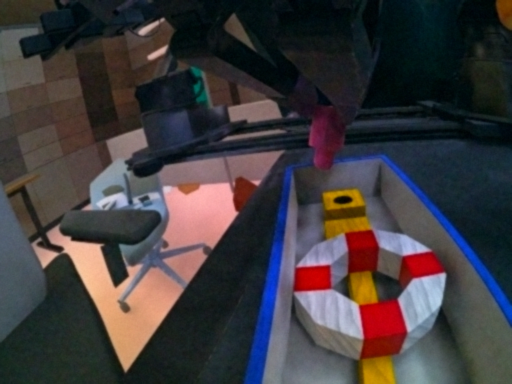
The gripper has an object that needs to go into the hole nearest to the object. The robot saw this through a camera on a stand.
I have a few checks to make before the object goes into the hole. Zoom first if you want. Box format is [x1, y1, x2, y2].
[250, 80, 410, 240]
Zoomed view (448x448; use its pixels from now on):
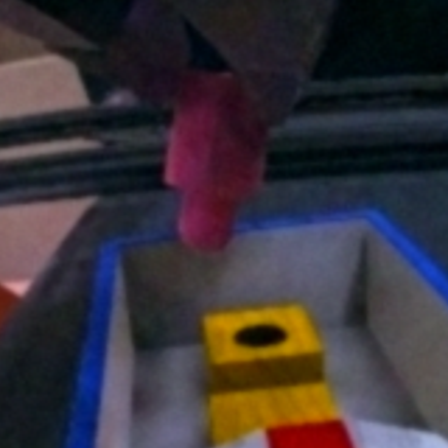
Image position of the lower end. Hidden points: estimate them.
(202, 247)
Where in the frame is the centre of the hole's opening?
(260, 332)
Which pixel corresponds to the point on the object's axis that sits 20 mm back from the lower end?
(218, 144)
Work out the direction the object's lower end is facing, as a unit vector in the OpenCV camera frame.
[-0.10, 0.94, 0.31]
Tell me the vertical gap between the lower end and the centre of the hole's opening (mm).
19.2
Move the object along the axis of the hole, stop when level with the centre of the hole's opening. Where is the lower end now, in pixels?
(211, 336)
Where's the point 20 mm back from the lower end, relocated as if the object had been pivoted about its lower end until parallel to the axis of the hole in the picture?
(190, 145)
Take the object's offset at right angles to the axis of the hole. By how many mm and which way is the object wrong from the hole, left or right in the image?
10.1 mm left
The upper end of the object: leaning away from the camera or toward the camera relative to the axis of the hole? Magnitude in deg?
8 deg away
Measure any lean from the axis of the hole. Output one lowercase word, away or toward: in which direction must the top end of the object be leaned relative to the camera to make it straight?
toward
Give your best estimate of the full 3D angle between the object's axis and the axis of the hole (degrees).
17
